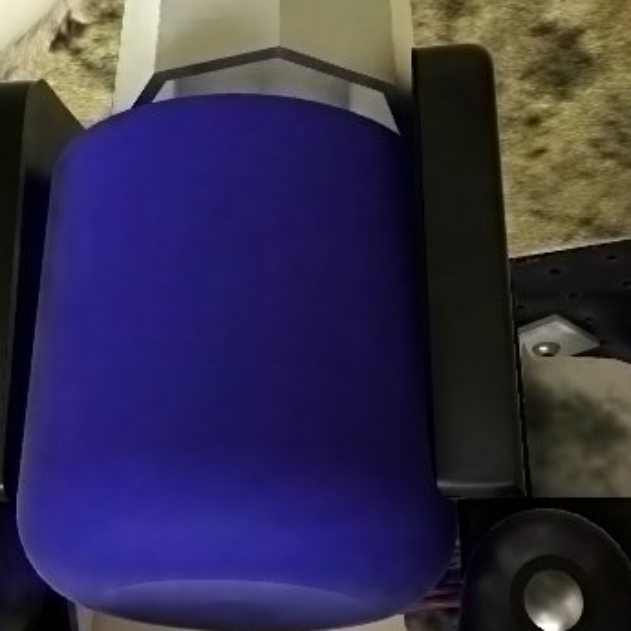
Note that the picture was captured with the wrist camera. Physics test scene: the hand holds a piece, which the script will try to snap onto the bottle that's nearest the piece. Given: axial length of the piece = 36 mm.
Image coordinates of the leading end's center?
[241, 196]
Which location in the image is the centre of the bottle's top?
[266, 152]
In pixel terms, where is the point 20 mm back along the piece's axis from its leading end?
[237, 404]
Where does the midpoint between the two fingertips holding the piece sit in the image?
[240, 92]
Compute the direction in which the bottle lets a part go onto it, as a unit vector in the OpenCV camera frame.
[0.06, -0.76, 0.65]
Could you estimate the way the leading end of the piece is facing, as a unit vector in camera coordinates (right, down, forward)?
[0.04, -0.83, 0.56]
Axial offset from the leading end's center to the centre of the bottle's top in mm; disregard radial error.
4.2 mm
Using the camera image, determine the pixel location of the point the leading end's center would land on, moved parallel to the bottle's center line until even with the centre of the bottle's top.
[243, 160]
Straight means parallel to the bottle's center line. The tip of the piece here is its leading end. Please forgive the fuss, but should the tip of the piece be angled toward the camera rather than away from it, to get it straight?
No
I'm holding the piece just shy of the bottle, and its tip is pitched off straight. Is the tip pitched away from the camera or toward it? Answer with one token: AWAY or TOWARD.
TOWARD
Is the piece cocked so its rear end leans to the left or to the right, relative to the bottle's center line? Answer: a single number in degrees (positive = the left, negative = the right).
-1
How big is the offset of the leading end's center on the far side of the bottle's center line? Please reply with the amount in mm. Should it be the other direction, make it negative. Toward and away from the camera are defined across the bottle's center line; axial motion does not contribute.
1.5
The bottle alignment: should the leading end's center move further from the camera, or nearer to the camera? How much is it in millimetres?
1.5 mm nearer
